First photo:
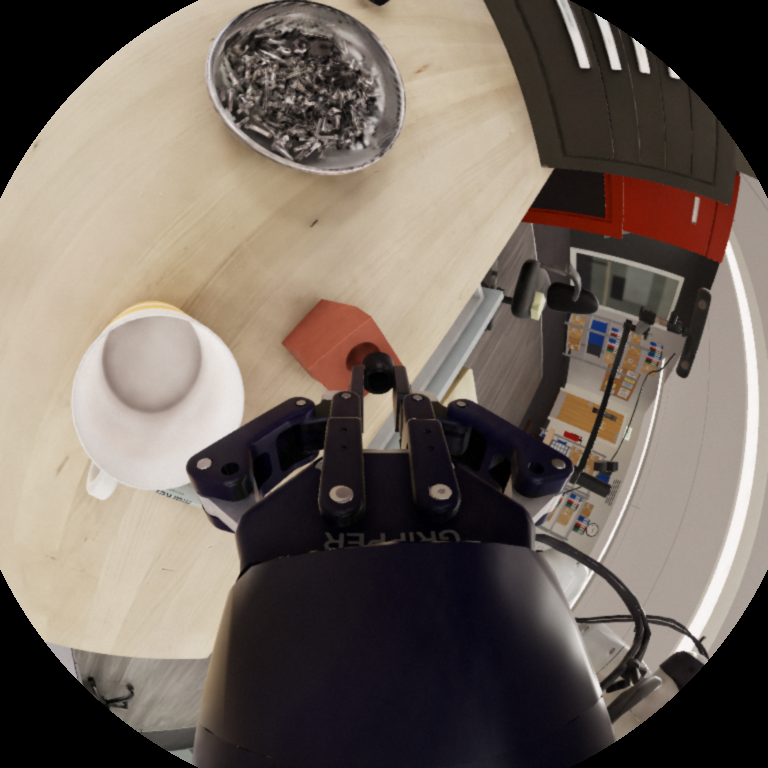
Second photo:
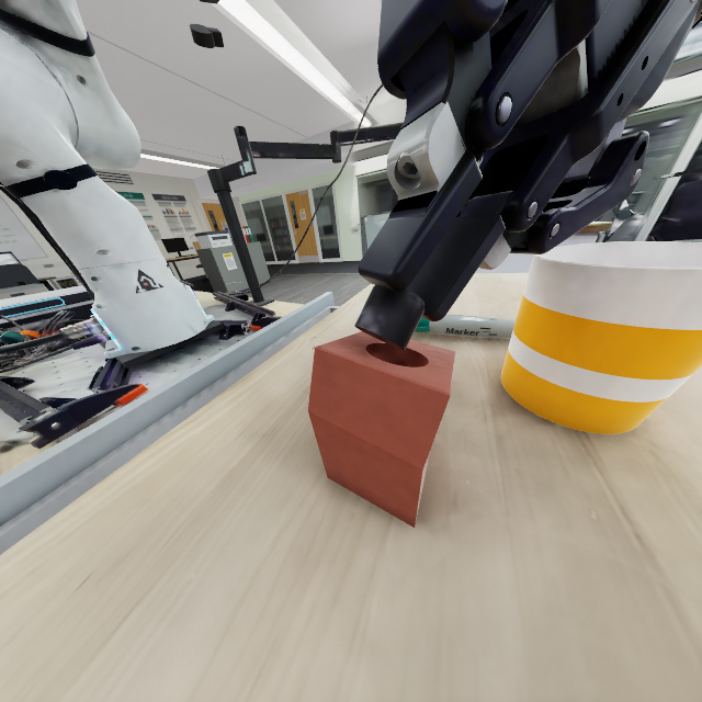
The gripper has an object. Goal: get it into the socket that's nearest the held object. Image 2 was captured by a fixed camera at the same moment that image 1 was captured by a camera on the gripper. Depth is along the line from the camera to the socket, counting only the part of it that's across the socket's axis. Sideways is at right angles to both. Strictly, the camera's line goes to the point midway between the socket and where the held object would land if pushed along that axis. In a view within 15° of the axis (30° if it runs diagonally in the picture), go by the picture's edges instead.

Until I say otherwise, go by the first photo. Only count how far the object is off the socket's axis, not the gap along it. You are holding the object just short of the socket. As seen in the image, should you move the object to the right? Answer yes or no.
No

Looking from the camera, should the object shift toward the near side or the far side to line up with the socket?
Near side

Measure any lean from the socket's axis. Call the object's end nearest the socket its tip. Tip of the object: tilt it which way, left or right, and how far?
20.3° to the left

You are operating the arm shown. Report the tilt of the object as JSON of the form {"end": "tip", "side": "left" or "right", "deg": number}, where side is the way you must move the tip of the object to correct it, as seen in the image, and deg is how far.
{"end": "tip", "side": "left", "deg": 20.3}
